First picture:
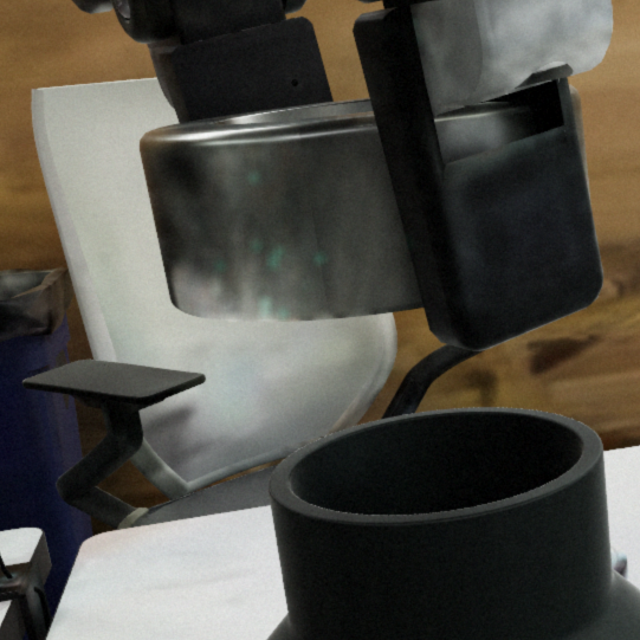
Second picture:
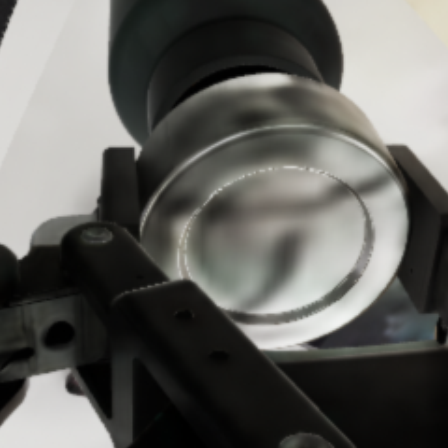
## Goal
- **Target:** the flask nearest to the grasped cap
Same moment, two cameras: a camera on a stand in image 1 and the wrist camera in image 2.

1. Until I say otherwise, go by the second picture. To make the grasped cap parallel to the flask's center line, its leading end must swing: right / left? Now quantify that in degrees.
1° right

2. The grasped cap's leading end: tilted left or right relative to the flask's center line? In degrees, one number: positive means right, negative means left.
-1

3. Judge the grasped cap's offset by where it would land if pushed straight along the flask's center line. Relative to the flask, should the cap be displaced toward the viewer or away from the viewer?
Away from the viewer

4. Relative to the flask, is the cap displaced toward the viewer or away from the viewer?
Toward the viewer

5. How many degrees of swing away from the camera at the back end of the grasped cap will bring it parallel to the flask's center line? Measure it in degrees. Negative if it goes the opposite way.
1
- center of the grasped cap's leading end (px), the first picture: (387, 270)
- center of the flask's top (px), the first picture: (437, 456)
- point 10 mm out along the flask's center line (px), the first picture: (429, 391)
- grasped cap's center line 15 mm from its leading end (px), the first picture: (370, 159)
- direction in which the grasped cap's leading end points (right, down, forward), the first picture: [0.10, 0.95, 0.29]
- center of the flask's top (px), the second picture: (246, 141)
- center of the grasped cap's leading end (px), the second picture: (260, 190)
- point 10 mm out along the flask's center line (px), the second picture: (251, 163)
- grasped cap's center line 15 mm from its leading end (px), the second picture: (272, 231)
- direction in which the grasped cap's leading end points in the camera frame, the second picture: [-0.07, -0.51, 0.86]
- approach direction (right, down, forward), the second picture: [-0.06, -0.53, 0.85]
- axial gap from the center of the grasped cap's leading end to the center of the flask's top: 28.7 mm
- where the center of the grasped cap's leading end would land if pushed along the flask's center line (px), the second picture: (242, 124)
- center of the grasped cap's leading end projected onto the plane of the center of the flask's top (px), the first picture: (412, 468)
